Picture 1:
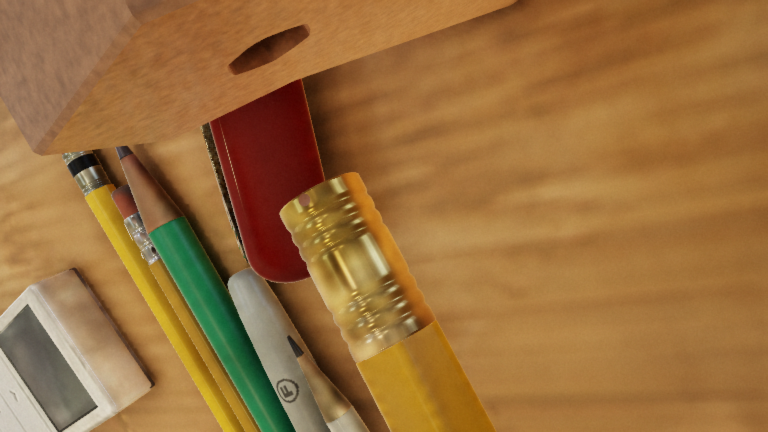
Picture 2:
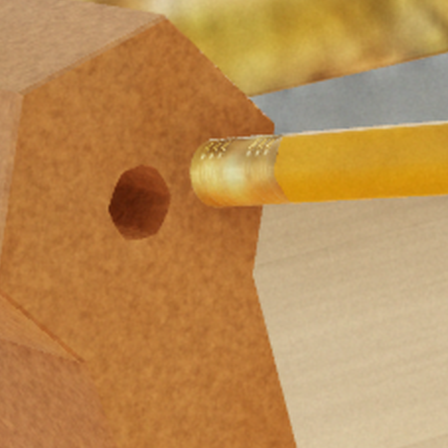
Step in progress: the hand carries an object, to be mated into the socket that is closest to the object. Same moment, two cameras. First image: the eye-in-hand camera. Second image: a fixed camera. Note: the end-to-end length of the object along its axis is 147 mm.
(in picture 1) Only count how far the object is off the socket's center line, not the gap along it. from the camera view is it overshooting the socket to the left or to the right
to the left
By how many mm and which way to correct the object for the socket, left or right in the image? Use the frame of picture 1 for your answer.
2 mm right
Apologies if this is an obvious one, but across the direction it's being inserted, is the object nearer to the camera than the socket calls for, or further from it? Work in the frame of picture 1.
nearer
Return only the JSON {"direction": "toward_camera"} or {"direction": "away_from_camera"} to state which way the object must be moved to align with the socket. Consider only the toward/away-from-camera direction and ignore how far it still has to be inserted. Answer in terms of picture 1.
{"direction": "away_from_camera"}
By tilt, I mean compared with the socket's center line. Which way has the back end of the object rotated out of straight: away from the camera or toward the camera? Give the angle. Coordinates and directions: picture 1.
Toward the camera, 10.8°
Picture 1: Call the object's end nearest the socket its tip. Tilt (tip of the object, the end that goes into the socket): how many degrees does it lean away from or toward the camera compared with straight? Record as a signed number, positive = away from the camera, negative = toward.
10.8°
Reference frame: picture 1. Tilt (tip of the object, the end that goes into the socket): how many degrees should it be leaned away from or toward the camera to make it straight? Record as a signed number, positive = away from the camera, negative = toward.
-10.8°
